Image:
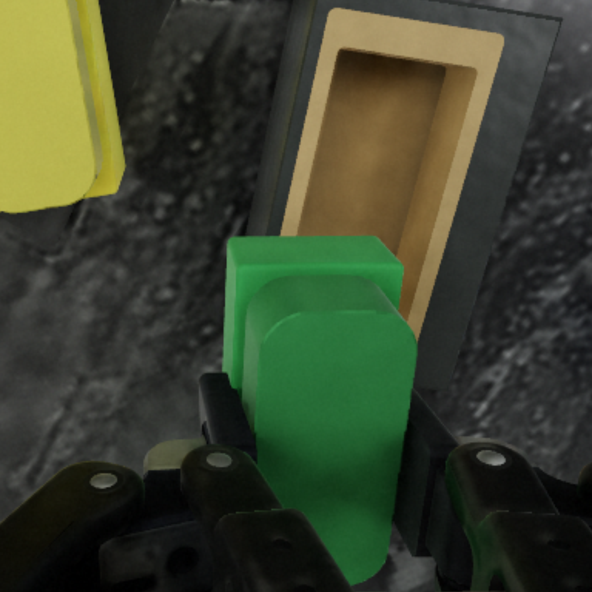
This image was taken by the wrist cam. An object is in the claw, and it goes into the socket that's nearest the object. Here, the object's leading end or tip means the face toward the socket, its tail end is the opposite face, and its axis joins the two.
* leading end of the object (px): (292, 371)
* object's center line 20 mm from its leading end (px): (310, 417)
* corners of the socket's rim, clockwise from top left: (338, 45), (479, 68), (404, 330), (279, 310)
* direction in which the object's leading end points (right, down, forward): [0.01, -0.40, 0.92]
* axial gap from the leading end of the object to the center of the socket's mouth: 27.4 mm
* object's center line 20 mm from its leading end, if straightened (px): (307, 410)
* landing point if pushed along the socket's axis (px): (277, 330)
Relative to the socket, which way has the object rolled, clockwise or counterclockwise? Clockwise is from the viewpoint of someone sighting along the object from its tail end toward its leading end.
counterclockwise
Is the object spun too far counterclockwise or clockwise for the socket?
Counterclockwise
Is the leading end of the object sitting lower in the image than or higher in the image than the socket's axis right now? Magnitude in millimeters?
34.4 mm lower
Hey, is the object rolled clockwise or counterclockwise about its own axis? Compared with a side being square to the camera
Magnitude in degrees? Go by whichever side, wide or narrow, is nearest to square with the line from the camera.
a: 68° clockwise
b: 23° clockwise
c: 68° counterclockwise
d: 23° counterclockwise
b
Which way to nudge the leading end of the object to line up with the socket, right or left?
right
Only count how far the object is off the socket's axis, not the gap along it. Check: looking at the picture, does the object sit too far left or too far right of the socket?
Too far left
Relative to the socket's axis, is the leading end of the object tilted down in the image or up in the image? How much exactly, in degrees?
4° up
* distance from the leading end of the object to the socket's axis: 40.3 mm
